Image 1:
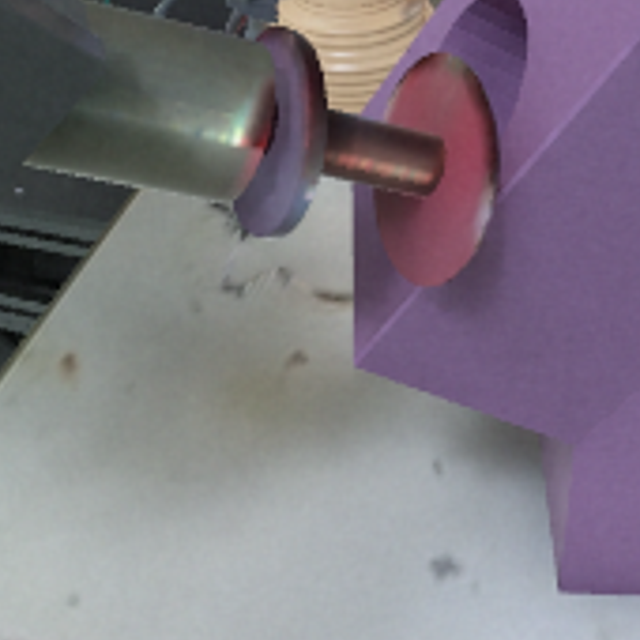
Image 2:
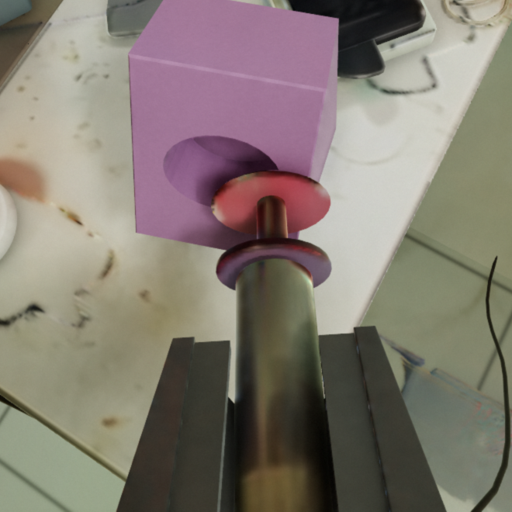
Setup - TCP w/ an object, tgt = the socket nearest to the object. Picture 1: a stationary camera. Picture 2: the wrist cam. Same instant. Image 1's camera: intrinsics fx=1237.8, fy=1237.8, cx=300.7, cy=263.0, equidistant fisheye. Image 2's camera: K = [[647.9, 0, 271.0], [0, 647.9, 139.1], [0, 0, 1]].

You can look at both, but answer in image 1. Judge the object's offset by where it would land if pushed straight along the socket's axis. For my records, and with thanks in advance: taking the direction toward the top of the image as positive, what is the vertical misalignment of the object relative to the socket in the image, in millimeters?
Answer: -11.0 mm
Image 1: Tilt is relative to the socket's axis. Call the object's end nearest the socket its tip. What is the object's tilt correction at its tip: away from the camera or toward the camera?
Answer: The tip needs 8.1° toward the camera.
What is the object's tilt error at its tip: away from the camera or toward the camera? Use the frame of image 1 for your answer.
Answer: The tip is off by 8.1° away from the camera.
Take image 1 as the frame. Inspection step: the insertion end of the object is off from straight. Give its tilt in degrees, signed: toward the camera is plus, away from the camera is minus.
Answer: -8.1°
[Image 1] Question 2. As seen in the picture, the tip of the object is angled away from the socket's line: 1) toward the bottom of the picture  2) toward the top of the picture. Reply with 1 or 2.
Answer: 2
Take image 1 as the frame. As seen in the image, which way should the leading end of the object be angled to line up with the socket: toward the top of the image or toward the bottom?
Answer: bottom
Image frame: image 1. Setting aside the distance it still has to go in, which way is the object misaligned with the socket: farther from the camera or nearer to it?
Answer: Nearer
